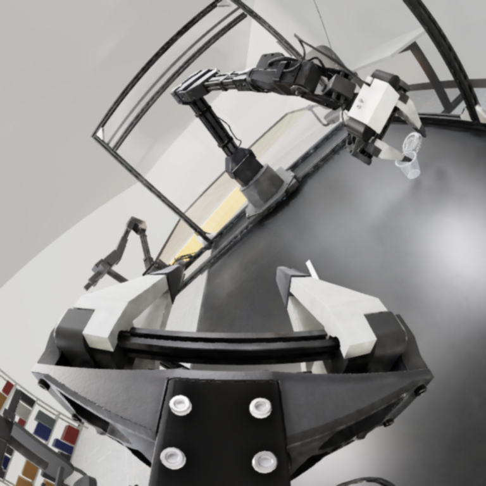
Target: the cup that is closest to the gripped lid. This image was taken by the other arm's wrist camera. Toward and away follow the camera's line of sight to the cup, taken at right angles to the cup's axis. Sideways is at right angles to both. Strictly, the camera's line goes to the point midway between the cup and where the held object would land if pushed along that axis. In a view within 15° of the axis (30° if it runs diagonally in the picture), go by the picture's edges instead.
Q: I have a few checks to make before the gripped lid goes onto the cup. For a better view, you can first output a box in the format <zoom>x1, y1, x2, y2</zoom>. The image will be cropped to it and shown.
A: <zoom>350, 90, 450, 190</zoom>
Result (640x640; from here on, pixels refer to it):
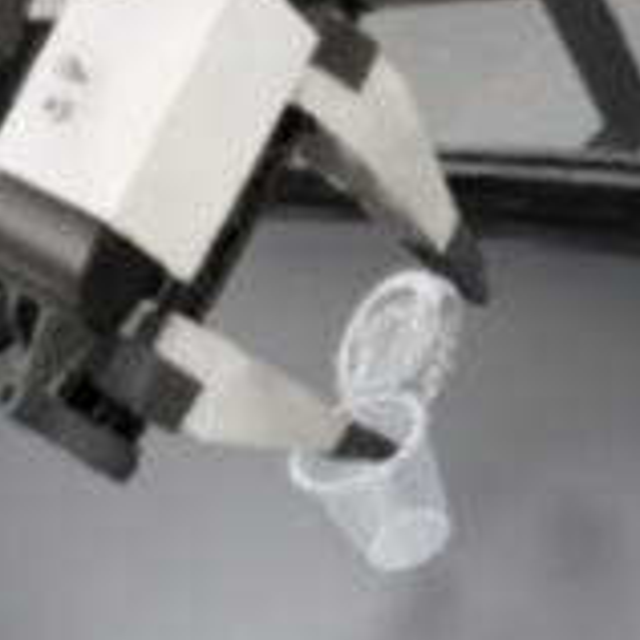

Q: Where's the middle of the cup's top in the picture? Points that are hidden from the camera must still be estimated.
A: (356, 438)

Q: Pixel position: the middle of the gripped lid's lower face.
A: (404, 351)

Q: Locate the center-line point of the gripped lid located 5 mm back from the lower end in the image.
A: (391, 341)

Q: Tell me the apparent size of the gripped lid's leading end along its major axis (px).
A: 164

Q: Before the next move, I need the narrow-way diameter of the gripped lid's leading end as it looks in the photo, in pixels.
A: 90

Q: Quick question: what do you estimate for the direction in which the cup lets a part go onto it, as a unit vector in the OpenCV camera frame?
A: [0.70, 0.63, 0.33]

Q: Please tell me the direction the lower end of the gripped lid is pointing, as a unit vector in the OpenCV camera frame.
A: [0.93, 0.37, 0.10]

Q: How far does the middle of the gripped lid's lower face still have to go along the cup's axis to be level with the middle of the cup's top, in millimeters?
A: 11.9 mm

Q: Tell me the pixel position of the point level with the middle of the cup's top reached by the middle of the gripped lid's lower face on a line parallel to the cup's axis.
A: (422, 387)

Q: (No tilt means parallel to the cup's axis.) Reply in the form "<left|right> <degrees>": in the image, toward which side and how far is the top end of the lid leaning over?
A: left 23

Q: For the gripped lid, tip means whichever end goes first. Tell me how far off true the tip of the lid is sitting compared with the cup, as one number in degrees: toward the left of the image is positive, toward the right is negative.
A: -23°

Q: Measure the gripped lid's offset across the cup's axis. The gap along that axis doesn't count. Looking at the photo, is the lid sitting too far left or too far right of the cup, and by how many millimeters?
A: Too far right, 24.3 mm
